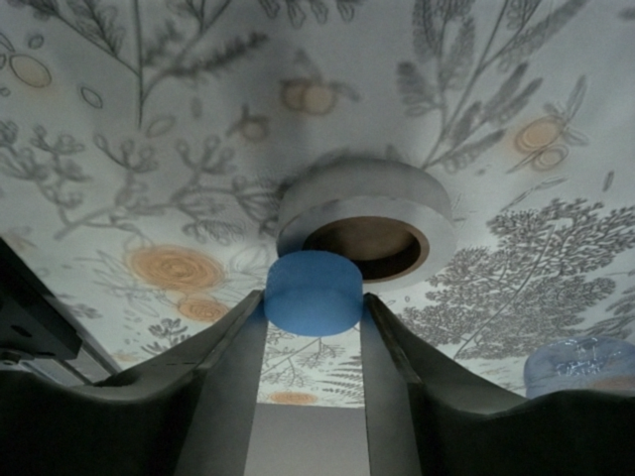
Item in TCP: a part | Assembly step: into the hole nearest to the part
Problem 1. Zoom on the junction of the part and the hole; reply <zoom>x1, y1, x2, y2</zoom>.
<zoom>140, 80, 520, 460</zoom>
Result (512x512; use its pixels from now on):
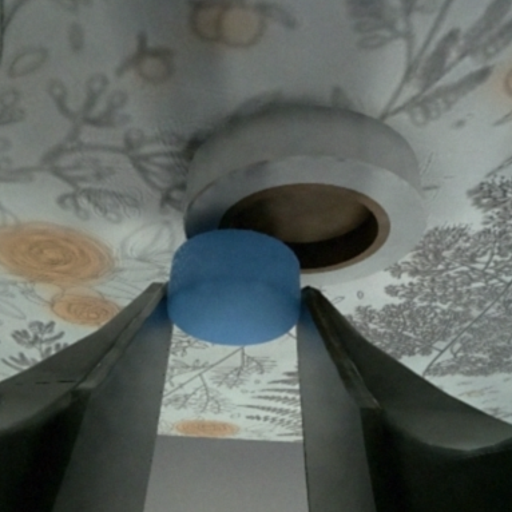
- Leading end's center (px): x=235, y=268
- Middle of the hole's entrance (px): x=303, y=234
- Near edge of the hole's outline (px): x=307, y=190
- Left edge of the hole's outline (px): x=229, y=234
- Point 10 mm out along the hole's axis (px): x=304, y=270
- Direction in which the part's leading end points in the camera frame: [0.04, -0.76, 0.65]
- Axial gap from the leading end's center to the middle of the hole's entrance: 4.1 mm
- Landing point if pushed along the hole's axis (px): x=236, y=254
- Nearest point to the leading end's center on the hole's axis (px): x=303, y=248
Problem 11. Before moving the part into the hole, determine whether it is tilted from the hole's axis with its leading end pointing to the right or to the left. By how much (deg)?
0 deg
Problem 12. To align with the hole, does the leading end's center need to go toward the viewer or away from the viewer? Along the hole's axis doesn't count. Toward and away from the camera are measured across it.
Toward
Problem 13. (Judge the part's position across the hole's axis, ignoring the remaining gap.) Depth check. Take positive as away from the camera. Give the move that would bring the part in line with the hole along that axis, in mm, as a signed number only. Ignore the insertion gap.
-9.9
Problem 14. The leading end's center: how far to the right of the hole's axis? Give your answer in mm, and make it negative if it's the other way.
-16.8
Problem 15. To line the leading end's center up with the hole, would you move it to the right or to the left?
Right
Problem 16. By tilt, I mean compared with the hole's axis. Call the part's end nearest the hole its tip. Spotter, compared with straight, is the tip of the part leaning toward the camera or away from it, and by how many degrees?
Away from the camera, 7°
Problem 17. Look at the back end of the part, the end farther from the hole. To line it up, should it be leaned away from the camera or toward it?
Away
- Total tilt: 7 deg
